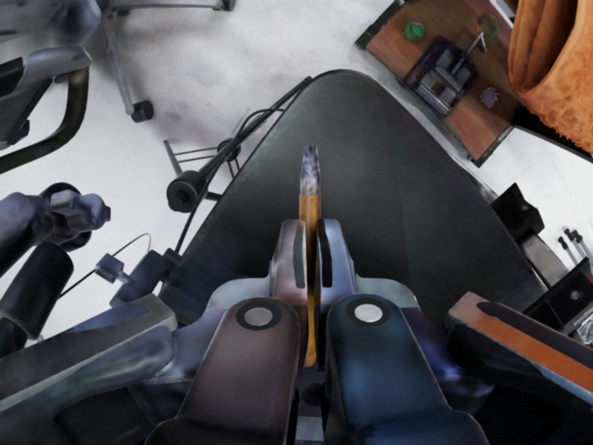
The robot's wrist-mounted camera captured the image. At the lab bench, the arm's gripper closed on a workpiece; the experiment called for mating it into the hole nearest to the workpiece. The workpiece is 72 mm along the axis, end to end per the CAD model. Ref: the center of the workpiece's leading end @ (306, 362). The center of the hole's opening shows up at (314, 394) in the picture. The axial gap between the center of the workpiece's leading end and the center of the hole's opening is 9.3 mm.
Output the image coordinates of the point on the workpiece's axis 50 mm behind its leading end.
(309, 227)

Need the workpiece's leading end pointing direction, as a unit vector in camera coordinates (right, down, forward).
[0.00, 0.97, 0.26]

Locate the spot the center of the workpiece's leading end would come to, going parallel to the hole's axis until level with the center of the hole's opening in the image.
(303, 375)

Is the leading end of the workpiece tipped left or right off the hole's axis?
right

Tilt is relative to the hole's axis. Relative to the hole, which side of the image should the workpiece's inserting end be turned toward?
Left

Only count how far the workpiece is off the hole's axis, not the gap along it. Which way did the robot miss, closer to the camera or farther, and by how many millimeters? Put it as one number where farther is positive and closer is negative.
+6.7 mm

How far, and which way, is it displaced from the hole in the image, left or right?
6.1 mm left

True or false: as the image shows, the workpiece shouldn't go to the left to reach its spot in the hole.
True

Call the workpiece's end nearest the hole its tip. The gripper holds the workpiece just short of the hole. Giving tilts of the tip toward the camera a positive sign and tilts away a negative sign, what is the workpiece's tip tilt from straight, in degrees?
+11.7°

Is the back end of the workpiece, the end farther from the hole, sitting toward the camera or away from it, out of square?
Away from it
